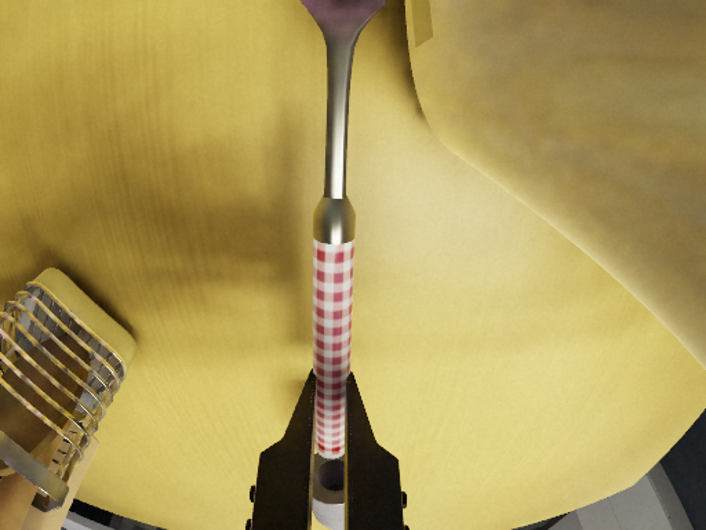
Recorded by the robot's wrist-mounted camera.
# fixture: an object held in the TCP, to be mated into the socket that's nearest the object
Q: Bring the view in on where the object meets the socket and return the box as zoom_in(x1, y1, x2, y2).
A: zoom_in(250, 350, 420, 520)
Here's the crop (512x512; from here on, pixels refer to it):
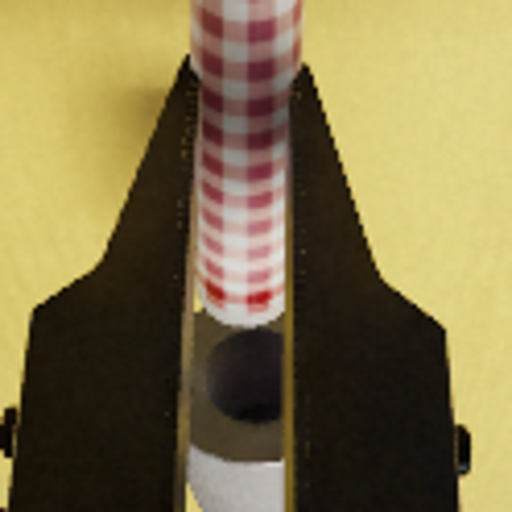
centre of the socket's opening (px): [257, 375]
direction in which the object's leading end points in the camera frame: [-0.05, 0.87, 0.49]
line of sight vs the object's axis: 30°
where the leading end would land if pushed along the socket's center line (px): [255, 359]
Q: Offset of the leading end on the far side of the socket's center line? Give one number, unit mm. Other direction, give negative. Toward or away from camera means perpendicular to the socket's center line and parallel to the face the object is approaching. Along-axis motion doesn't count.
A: +3.0
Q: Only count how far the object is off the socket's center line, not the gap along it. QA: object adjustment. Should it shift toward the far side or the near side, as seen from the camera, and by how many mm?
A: Near side, 3.0 mm
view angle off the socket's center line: 26°
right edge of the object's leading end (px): [292, 285]
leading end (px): [245, 290]
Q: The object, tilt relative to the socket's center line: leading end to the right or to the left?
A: left
